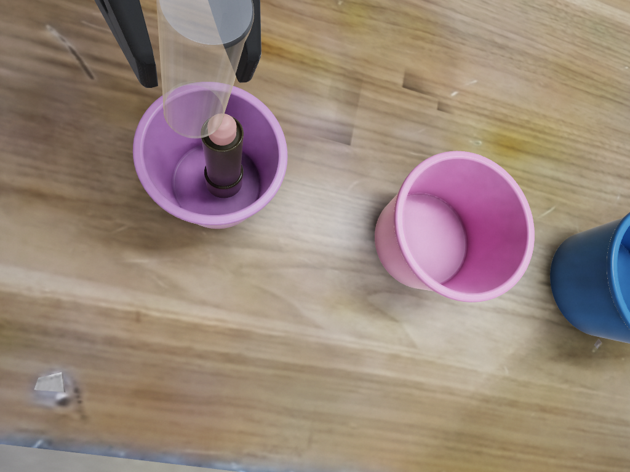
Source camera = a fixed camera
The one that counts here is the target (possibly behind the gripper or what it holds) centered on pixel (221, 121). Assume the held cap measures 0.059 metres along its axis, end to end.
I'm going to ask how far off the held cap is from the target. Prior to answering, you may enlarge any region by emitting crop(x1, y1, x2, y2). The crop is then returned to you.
crop(120, 30, 260, 170)
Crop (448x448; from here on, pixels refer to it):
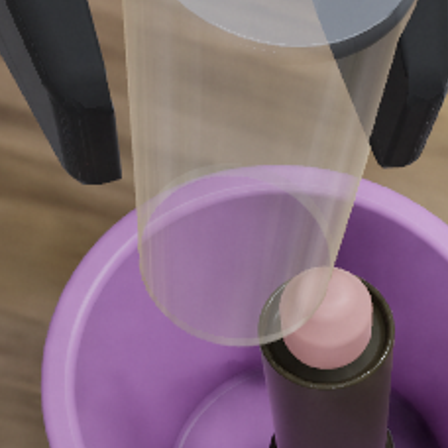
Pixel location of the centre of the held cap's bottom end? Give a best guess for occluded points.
x=237, y=260
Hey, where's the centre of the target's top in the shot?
x=325, y=291
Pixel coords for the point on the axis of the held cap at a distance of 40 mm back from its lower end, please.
x=254, y=72
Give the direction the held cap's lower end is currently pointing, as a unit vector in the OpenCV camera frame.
[-0.33, 0.07, 0.94]
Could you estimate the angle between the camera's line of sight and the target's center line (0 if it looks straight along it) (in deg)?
25.7°
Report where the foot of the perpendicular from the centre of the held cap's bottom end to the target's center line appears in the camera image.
x=325, y=283
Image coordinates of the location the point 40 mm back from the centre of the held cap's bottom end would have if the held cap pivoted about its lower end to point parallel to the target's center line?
x=185, y=17
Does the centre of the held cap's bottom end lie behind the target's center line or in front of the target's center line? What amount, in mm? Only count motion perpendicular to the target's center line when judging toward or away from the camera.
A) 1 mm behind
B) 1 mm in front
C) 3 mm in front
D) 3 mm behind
D
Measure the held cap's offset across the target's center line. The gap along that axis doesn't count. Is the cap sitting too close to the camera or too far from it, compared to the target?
Too far
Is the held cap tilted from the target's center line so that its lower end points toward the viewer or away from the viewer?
away
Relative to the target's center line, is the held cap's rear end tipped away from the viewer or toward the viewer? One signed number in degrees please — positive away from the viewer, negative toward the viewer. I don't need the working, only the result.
-6.5
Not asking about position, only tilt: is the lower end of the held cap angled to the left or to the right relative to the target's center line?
left
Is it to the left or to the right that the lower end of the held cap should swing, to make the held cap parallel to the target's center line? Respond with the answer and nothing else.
right
